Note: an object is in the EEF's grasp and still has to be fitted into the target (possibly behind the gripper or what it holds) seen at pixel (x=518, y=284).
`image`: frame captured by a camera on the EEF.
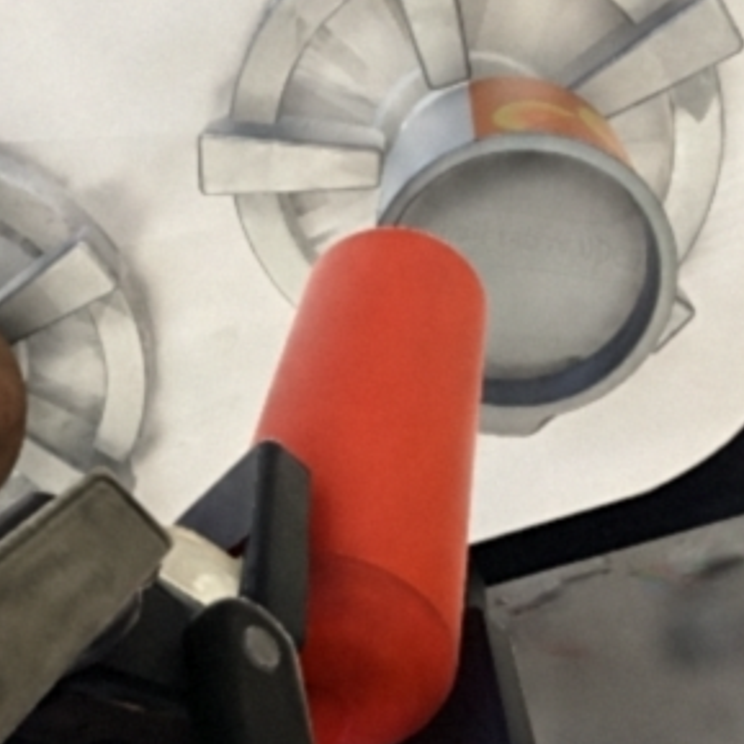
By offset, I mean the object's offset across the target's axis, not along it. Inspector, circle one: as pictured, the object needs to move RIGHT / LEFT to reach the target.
Right
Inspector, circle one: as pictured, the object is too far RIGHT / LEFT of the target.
Left
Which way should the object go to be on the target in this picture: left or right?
right
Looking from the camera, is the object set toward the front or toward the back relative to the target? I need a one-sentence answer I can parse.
It is set toward the front.
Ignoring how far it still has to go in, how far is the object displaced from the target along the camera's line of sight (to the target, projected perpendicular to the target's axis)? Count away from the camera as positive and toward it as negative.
-12.3 mm
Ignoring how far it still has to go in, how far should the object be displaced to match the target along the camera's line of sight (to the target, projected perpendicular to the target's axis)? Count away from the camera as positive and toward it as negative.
+12.3 mm
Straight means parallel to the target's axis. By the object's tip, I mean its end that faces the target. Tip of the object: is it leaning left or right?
Right.
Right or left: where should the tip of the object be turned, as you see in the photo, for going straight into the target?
left
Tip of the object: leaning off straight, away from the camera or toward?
Toward
